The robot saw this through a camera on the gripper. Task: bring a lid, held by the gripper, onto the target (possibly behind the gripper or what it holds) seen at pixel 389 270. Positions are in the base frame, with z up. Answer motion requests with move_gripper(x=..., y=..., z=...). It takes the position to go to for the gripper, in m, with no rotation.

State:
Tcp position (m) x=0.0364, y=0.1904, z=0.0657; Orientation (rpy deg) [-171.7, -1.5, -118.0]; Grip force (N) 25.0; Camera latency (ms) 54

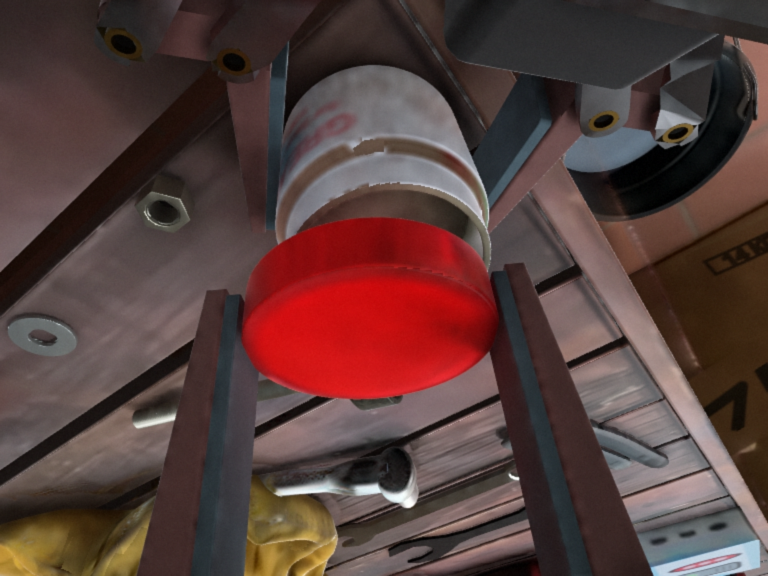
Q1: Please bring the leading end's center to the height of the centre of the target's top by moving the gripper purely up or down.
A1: move_gripper(x=0.0364, y=0.1904, z=0.0565)
